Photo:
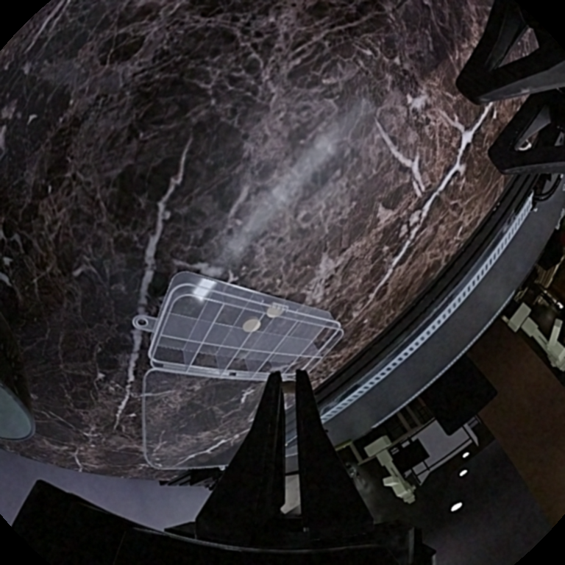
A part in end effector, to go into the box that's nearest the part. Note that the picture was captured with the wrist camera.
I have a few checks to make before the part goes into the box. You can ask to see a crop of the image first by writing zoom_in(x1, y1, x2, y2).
zoom_in(190, 290, 310, 410)
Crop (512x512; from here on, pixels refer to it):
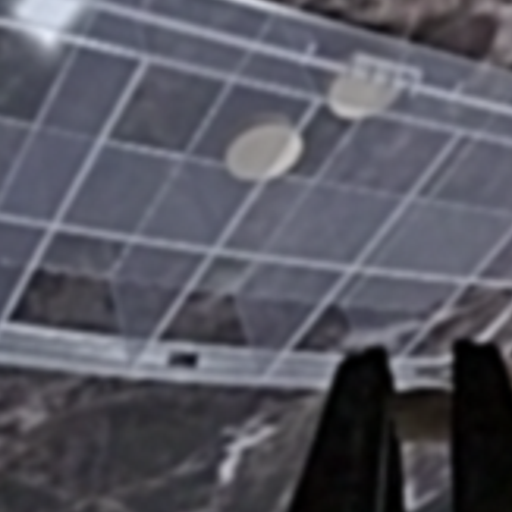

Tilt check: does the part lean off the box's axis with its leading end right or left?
right
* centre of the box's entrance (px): (337, 192)
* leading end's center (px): (427, 395)
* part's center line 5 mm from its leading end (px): (427, 431)
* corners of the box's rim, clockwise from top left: (321, 101), (458, 132), (351, 267), (217, 250)
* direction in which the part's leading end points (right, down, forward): [0.00, -0.68, 0.73]
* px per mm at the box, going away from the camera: 4.3

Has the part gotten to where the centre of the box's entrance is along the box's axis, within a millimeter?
no
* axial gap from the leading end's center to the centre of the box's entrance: 35.1 mm
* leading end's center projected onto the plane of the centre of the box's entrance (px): (335, 194)
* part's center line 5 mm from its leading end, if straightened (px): (442, 428)
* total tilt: 22°
